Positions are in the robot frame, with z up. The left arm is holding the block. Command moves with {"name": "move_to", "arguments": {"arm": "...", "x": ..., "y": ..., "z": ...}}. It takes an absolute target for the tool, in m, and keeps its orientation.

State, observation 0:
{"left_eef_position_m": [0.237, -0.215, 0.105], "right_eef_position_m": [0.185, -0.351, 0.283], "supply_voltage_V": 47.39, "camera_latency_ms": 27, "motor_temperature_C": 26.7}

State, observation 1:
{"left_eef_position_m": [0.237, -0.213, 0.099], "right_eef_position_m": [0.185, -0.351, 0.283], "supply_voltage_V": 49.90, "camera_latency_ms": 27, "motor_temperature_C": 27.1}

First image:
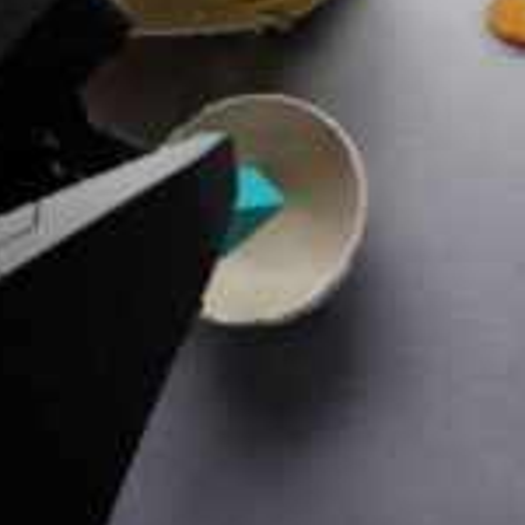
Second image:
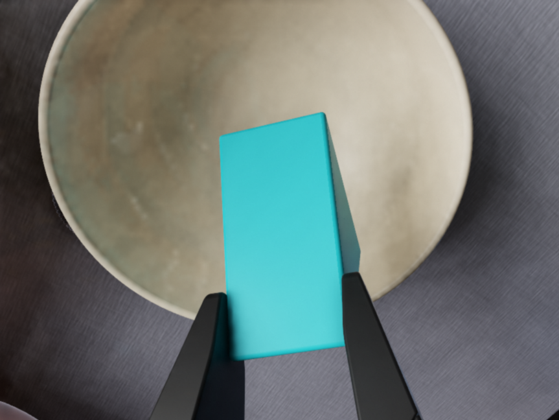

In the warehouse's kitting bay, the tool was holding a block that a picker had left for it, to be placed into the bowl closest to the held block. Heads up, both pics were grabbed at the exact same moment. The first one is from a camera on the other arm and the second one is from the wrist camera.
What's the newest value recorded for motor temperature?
27.1 C

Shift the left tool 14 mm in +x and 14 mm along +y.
{"name": "move_to", "arguments": {"arm": "left", "x": 0.251, "y": -0.199, "z": 0.099}}
